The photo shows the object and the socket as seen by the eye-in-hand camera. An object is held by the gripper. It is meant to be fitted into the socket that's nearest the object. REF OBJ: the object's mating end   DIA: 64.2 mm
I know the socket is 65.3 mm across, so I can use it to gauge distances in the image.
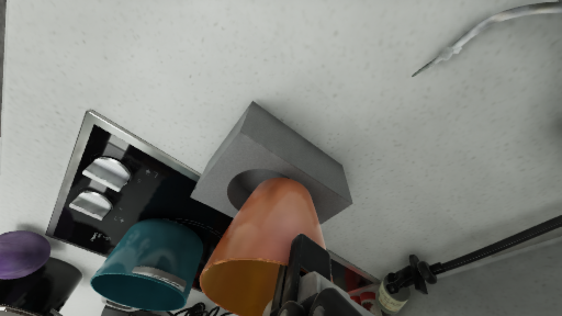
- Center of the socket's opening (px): [263, 196]
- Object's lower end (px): [282, 198]
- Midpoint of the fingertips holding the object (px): [306, 249]
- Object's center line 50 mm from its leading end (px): [273, 251]
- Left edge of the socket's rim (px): [227, 192]
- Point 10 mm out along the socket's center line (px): [262, 205]
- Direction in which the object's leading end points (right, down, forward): [0.13, -0.57, 0.81]
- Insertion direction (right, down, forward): [0.05, -0.60, 0.80]
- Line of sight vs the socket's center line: 48°
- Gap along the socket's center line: 2.5 mm
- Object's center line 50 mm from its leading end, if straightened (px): [279, 253]
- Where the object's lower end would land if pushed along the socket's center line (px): [282, 196]
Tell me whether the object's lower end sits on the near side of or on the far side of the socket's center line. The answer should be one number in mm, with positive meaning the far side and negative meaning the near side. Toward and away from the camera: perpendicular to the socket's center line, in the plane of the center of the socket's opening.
-3.0
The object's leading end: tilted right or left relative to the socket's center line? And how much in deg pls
Right, 5°
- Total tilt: 5°
